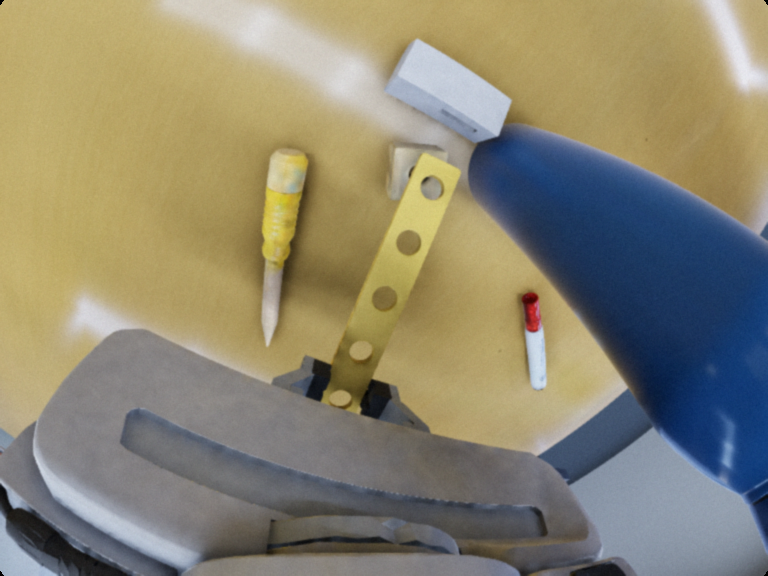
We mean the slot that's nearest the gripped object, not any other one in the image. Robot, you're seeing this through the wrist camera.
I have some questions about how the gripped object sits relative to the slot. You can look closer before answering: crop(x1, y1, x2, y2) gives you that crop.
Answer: crop(340, 80, 600, 340)
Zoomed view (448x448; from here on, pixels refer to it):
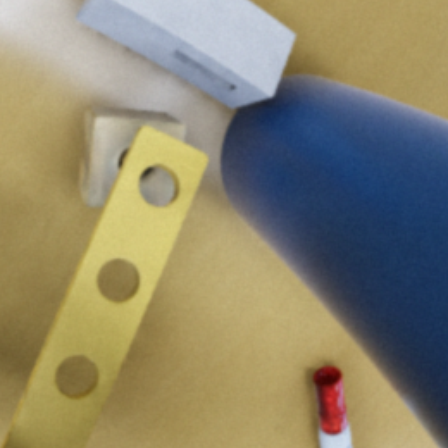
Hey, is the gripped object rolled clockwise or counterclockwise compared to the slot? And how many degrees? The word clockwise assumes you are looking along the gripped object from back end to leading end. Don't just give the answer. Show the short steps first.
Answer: Across its leading end, its midline runs from (143, 122) to (207, 157)
Matched to the slot, that would run from (145, 122) to (205, 157)
So it's rolled about 7° counterclockwise
Answer: Counterclockwise, 7 degrees
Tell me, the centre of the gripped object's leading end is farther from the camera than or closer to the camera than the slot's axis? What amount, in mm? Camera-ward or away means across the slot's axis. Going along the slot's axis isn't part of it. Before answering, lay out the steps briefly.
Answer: Leading end at (176, 140), slot at (203, 70)
Gap along the axis ≈ 28.1 mm
Pushed straight in, it lands at (208, 63)
Its miss has a component of 8.5 px closer to the camera
Scale that way ≈ 1.35 px/mm
Offset = 8.5 / 1.35 = 6.3 mm
Answer: Closer, 6.3 mm
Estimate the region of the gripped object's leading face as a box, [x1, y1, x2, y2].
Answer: [141, 121, 210, 158]
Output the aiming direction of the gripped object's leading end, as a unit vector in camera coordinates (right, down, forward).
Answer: [0.40, -0.91, -0.09]
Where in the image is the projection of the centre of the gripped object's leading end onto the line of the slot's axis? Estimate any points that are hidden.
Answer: (172, 145)
